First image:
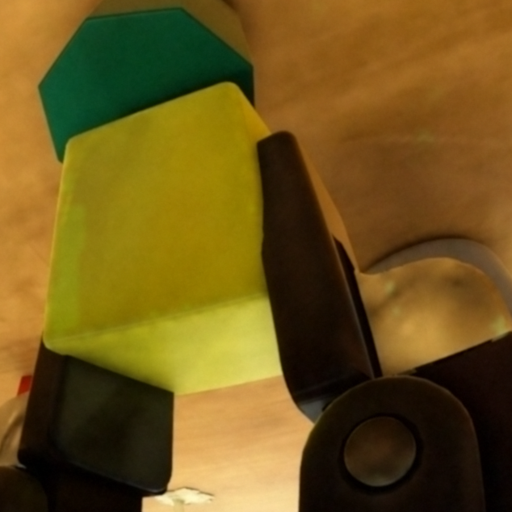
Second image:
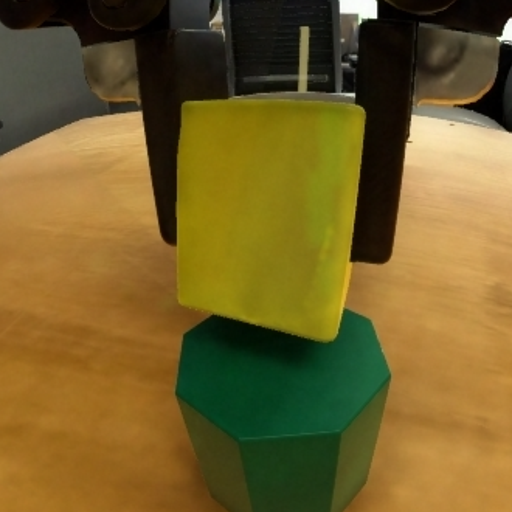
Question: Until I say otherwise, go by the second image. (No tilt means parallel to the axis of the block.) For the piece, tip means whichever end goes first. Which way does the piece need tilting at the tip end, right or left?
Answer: Right
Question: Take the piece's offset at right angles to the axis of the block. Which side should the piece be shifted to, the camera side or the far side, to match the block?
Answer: The camera side, 9 mm.
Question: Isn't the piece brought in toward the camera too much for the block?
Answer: No
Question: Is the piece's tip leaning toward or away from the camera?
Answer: It's leaning toward the camera.
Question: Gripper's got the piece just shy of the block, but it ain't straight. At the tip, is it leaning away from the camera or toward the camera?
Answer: Toward
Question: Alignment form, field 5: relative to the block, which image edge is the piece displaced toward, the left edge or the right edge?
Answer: Left edge
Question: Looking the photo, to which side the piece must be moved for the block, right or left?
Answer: Right
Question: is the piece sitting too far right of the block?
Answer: no
